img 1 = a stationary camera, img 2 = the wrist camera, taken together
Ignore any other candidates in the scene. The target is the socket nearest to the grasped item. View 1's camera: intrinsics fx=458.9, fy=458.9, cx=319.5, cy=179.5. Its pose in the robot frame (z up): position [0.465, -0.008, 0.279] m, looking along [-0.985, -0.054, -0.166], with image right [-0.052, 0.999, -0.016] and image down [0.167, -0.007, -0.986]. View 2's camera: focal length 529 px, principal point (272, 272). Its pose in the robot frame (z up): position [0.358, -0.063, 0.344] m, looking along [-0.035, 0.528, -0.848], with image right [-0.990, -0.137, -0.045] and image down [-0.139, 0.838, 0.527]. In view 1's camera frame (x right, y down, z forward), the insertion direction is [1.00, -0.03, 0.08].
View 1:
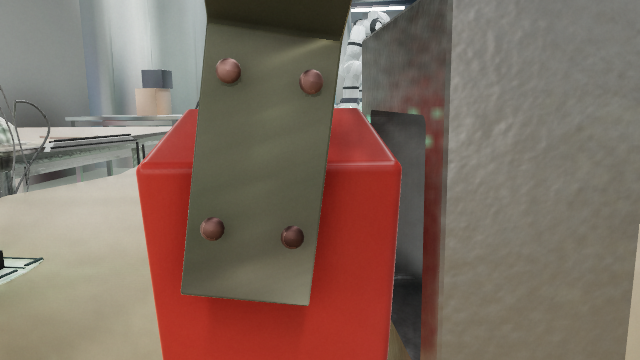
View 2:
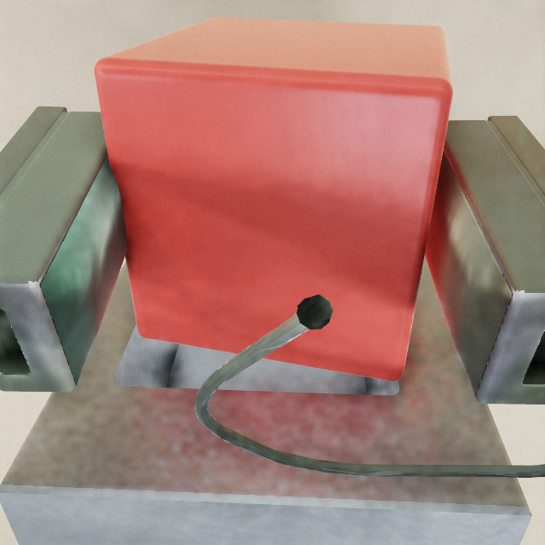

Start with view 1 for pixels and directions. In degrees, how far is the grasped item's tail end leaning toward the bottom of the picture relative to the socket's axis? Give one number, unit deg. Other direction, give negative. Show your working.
Leading end at (373, 221)
50 mm back along its center line: (175, 228)
If it were straight, that would be at (175, 229)
The difference has a component of 1.1 px toward the top of the picture
At about 4.05 px/mm, that's 1.1 / 4.05 = 0.3 mm
Its tail end leans asin(0.3 / 50) = 0° that way
Answer: 0
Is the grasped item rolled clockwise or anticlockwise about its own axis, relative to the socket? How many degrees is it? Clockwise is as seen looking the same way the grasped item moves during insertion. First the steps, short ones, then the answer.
Across its leading end, its midline runs from (369, 301) to (378, 128)
Matched to the socket, that would run from (372, 311) to (374, 125)
So it's rolled about 11° clockwise
Answer: clockwise, 11 deg
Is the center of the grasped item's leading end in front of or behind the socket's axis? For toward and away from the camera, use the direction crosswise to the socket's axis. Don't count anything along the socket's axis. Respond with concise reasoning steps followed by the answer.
View 1: leading end at (373, 221), socket at (390, 218)
View 2: leading end at (291, 288), socket at (262, 305)
Let g be the gap along the axis, d the offset away from view 1's camera, and s the offset downward in view 1
s ≈ 0.7 mm
In view 1 it looks 4.3 mm out along the axis: 0.97 g + 0.23 d = 4.3
In view 2 it looks 6.2 mm across the axis (right is positive): 0.98 d - 0.19 s = 6.2
Solving: g = 2.9 mm, d = 6.5 mm
Answer: behind
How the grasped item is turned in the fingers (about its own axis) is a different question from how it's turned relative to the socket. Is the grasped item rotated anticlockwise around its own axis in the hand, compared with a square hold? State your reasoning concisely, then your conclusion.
Across its leading end, its midline runs from (369, 301) to (378, 128)
Square in the fingers, that would run from (373, 312) to (374, 125)
So it's rolled about 13° clockwise
Answer: no
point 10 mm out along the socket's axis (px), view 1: (350, 219)
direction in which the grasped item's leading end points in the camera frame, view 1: [1.00, -0.02, 0.08]
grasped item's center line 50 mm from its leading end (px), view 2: (296, 39)
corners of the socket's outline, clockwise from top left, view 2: (170, 245), (369, 249), (401, 395), (109, 386)
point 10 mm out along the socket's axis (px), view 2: (262, 265)
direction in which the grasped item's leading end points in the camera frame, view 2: [0.00, 0.85, 0.53]
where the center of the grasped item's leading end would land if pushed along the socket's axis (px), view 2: (290, 300)
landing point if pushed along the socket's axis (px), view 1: (384, 221)
